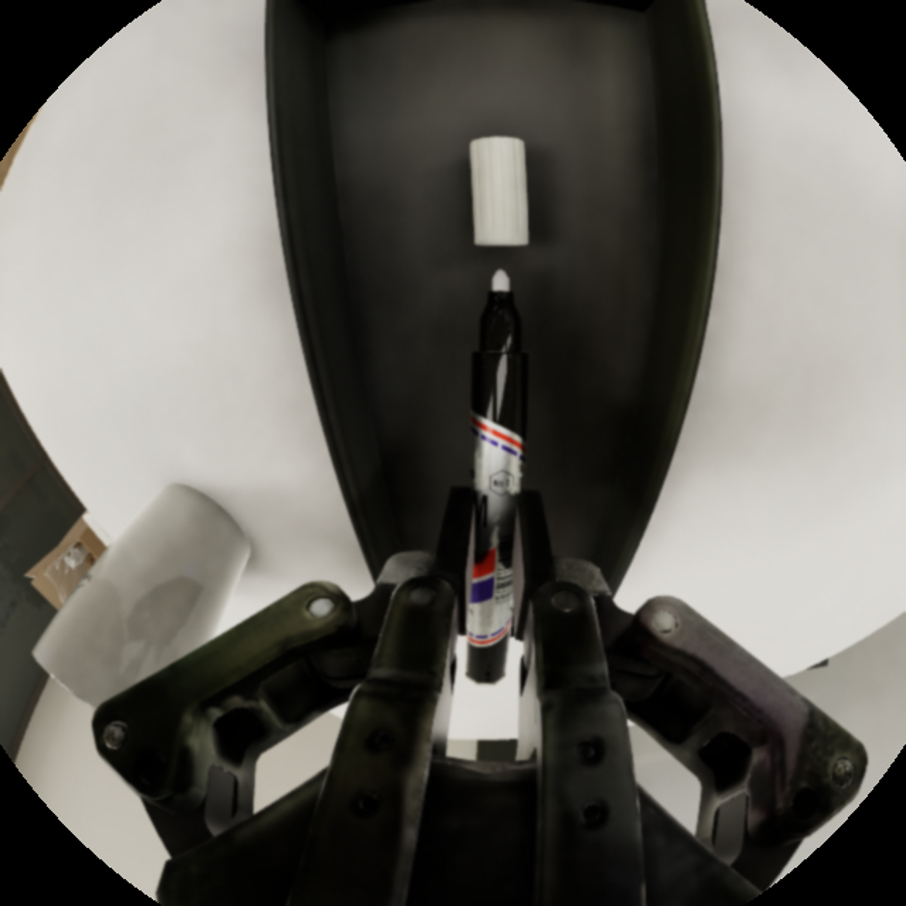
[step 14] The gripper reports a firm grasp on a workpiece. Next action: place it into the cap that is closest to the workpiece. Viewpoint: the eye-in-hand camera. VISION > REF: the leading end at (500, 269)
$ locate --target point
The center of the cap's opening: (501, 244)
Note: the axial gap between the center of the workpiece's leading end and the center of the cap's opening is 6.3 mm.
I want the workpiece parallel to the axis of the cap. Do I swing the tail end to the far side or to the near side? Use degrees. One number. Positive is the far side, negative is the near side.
18
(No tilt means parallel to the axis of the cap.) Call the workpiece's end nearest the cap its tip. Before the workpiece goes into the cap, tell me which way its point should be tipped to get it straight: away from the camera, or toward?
Toward
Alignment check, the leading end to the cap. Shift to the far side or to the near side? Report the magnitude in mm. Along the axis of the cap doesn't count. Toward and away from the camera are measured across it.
Can't tell exactly from this view: probably between 17.0 mm to the near side and 8.0 mm to the far side. I'd look again from closer, or from another side.
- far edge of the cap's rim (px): (501, 242)
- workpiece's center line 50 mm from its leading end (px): (498, 460)
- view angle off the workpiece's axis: 79 deg
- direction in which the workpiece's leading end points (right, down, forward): [-0.01, -0.95, -0.30]
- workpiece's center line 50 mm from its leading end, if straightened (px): (501, 436)
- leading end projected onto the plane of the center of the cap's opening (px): (499, 245)
